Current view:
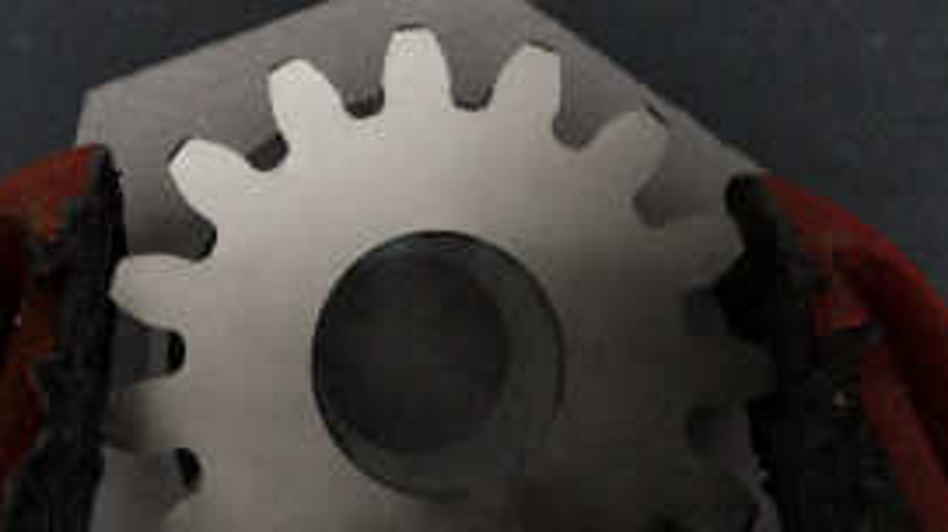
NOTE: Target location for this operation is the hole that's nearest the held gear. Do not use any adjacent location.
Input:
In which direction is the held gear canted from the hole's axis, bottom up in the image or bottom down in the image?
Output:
up
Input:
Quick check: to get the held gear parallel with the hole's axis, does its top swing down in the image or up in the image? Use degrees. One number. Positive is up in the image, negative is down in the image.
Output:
8
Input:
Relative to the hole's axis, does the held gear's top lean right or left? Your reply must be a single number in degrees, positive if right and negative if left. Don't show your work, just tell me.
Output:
-1
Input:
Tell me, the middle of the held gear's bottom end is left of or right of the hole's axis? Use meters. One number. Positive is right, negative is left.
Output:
-0.0004
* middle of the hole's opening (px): (415,352)
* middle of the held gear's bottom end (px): (413,351)
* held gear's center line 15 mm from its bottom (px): (427,356)
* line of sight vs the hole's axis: 8 deg
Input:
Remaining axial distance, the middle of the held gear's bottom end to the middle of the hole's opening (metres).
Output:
Hard to tell when looking along the axis: roughly 0.0000 to 0.0130 m. A side view would settle it.
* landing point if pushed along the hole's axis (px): (410,357)
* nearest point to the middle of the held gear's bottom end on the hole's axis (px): (418,346)
